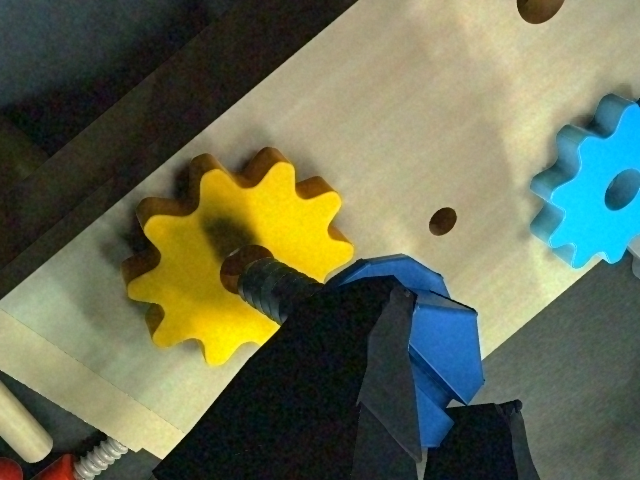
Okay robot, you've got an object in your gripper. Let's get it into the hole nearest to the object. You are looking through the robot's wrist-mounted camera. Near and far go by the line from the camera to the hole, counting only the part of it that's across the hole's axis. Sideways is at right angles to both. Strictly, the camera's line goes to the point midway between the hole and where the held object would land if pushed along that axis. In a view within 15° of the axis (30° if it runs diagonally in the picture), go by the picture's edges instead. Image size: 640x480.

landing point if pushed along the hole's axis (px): (250, 270)
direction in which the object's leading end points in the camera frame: [-0.53, -0.22, 0.82]
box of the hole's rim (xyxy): [220, 245, 275, 295]
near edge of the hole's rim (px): (235, 250)

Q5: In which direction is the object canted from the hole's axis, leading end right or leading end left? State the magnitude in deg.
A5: 14° left

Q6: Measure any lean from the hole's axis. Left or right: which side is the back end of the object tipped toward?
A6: Right
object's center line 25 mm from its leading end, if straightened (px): (299, 348)

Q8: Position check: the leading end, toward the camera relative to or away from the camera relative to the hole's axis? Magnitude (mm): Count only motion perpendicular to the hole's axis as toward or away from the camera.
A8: 0 mm

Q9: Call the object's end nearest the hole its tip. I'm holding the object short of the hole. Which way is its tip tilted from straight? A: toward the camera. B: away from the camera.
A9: B
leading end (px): (258, 282)
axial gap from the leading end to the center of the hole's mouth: 5 mm
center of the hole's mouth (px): (248, 270)
